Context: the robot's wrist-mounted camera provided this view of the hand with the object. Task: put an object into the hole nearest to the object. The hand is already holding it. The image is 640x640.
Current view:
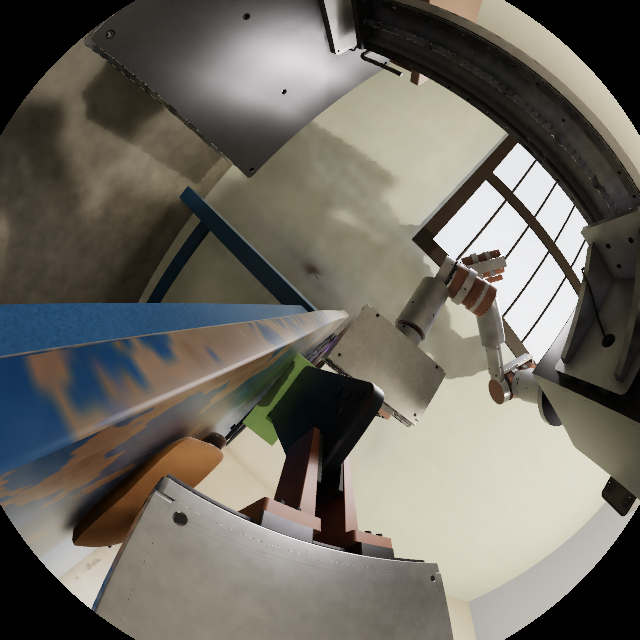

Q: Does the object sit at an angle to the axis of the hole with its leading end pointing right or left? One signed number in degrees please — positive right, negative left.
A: -9

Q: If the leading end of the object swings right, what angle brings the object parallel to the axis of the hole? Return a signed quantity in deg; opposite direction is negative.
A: +9

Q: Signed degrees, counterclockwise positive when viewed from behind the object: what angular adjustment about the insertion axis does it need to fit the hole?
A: -3

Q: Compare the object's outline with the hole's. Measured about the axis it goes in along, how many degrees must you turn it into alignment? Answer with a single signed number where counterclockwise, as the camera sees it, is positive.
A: -3 degrees

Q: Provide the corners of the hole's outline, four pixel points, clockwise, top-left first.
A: (302,371), (309,376), (272,423), (264,418)

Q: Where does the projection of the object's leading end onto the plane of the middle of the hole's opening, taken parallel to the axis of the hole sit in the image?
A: (290,392)

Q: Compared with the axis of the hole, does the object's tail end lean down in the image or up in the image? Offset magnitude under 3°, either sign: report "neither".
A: Down

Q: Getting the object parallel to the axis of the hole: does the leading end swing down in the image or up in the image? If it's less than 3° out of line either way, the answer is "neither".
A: Down

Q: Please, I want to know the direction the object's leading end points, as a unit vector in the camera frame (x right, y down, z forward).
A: [-0.29, 0.10, 0.95]

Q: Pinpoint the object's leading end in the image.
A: (290,392)

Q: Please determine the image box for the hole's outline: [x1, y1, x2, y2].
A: [264, 371, 309, 423]

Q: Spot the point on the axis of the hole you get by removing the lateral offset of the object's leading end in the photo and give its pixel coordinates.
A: (287,398)

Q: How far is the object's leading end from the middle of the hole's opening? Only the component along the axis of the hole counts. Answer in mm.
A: Hard to tell from nearly end-on: roughly 6 to 38 mm. A side view would settle it.

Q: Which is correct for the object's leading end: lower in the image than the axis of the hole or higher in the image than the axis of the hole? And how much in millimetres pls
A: 6.8 mm higher

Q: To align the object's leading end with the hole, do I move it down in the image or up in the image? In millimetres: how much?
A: 6.8 mm down

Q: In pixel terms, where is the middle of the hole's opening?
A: (287,397)

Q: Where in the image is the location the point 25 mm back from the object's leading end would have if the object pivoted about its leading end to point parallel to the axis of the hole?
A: (291,392)

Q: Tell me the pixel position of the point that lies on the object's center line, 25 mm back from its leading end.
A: (294,396)
